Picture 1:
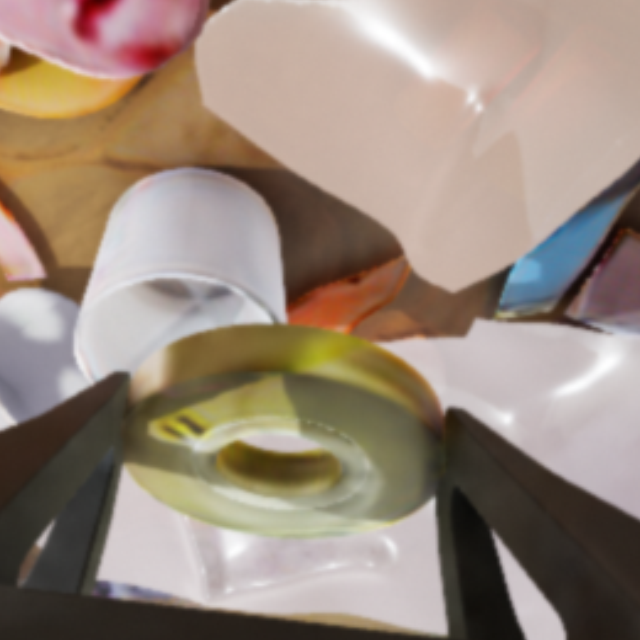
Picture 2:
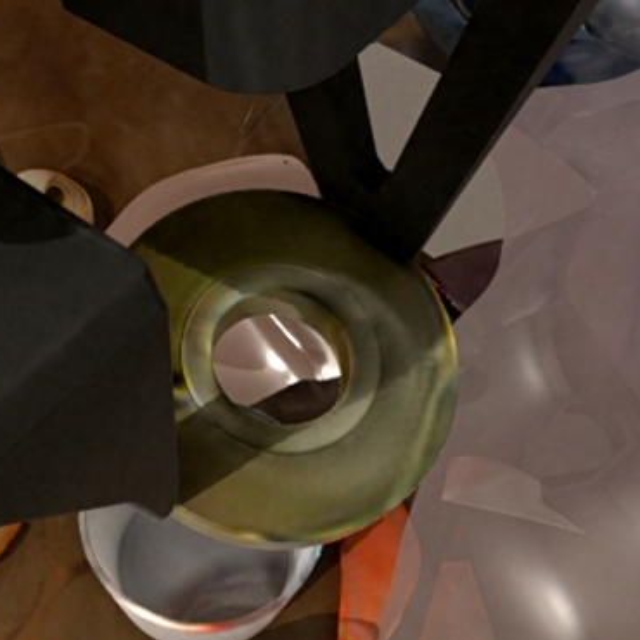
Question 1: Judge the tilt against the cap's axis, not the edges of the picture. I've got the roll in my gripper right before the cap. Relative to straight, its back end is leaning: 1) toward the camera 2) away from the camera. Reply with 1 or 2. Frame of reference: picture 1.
2
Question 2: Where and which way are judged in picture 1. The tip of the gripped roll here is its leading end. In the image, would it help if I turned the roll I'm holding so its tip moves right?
No
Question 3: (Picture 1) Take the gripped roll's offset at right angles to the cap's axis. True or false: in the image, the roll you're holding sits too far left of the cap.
False
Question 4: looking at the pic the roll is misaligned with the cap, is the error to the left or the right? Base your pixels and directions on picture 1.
to the right
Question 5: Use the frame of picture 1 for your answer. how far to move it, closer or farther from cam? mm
farther, 3 mm
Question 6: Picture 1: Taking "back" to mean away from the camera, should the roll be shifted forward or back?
back
